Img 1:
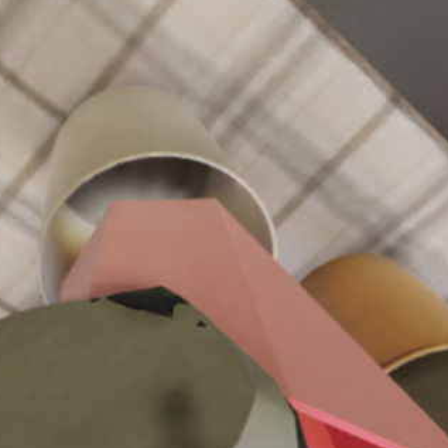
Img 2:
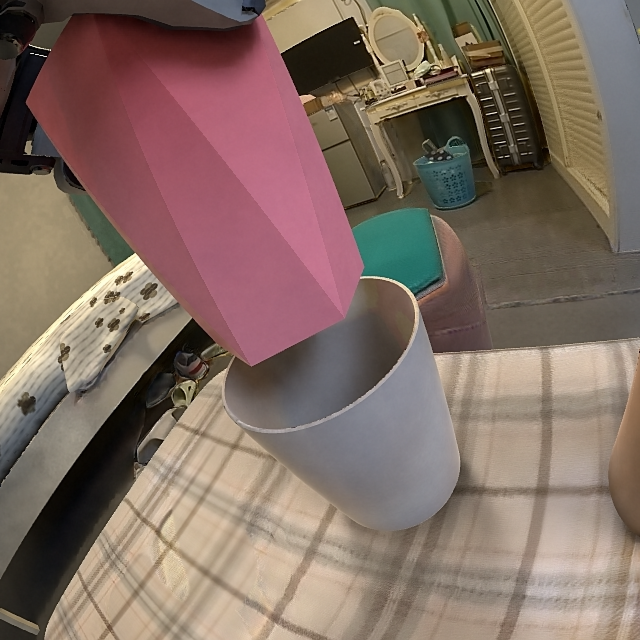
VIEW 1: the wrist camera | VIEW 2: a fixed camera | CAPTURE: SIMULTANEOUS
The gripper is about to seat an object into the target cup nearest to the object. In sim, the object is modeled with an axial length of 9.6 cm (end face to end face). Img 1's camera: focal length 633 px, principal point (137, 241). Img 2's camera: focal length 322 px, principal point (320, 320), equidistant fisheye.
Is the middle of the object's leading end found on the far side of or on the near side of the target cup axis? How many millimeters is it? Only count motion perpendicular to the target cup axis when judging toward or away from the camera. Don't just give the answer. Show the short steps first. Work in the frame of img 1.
Img 1: leading end at (161, 279), target cup at (158, 267)
Img 2: leading end at (288, 306), target cup at (311, 341)
Let g be the gap along the axis, d the offset away from img 1's camera, and s the offset to the right in img 1
s ≈ 0.0 mm
In img 1 it looks 3.5 mm out along the axis: 0.5 g + 0.86 d = 3.5
In img 2 it looks 13.5 mm out along the axis: 0.85 g - 0.53 d + 0.06 s = 13.5
Solving: g = 13.5 mm, d = -3.8 mm
So: near side, 3.8 mm
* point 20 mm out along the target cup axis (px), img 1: (167, 303)
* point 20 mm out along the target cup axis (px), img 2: (282, 293)
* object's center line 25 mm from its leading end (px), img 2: (249, 239)
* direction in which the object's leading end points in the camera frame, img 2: [0.43, 0.77, 0.47]
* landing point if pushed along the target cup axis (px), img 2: (307, 336)
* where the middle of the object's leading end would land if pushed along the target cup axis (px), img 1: (155, 256)

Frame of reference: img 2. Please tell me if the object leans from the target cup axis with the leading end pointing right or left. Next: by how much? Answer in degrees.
left, 1 degree
